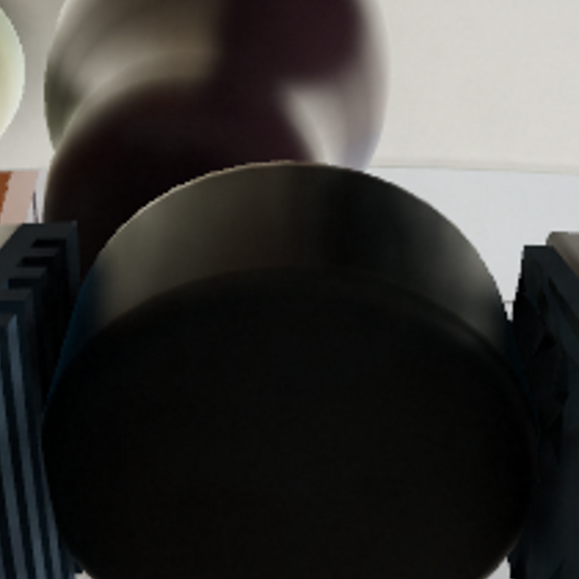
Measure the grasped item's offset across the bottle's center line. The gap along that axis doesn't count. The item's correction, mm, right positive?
-10 mm
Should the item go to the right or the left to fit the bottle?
It should go to the left.
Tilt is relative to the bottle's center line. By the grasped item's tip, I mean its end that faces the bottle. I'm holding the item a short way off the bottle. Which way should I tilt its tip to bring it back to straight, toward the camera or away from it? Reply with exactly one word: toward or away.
away
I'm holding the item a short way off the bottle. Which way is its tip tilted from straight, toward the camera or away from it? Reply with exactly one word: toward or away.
toward
